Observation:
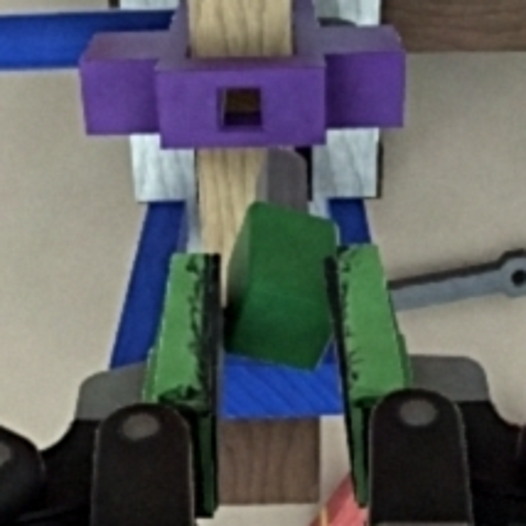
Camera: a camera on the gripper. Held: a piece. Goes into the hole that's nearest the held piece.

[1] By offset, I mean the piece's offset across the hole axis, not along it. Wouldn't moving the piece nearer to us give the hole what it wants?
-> Yes

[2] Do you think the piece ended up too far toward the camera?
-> No

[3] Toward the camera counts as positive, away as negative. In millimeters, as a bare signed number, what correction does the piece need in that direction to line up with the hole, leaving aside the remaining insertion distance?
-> 4.2

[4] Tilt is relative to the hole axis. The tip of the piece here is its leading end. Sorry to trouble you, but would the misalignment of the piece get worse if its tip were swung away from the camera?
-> No

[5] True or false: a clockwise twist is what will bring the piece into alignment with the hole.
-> False

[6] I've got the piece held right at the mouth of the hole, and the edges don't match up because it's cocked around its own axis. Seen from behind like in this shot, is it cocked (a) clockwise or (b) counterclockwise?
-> a

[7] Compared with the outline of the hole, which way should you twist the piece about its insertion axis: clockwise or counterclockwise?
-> Twist it counterclockwise.

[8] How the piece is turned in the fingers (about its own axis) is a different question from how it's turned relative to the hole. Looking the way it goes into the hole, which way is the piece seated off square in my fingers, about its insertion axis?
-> Clockwise

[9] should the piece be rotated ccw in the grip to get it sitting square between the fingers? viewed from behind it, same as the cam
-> yes

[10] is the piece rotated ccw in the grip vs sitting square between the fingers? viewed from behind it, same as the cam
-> no

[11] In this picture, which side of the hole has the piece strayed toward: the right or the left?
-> It has strayed toward the right.
